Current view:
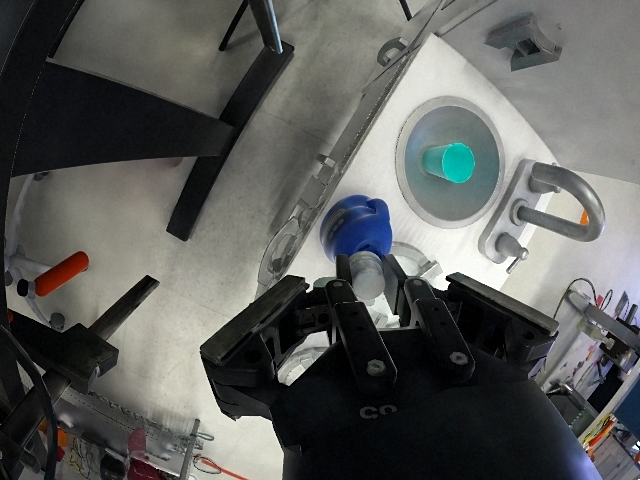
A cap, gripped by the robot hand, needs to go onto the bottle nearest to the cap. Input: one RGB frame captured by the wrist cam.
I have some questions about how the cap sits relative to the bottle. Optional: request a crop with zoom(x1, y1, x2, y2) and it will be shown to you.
zoom(300, 200, 410, 310)
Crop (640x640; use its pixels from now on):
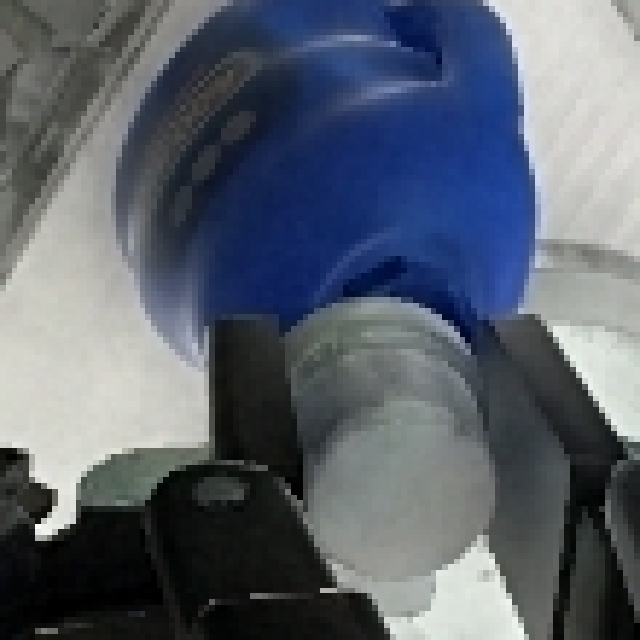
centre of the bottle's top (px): (412, 343)
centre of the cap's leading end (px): (367, 399)
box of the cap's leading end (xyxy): [255, 294, 478, 498]
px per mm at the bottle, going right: 7.4
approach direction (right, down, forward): [-0.09, -0.29, 0.95]
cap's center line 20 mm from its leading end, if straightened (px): (415, 478)
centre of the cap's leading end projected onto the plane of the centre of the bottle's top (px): (309, 303)
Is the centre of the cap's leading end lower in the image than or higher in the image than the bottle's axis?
higher
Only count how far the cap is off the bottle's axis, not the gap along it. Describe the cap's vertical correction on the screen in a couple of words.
Move it down
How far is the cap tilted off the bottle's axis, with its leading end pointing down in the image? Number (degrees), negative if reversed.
-1
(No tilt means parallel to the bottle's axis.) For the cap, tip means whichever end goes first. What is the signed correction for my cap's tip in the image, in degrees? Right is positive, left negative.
-5°
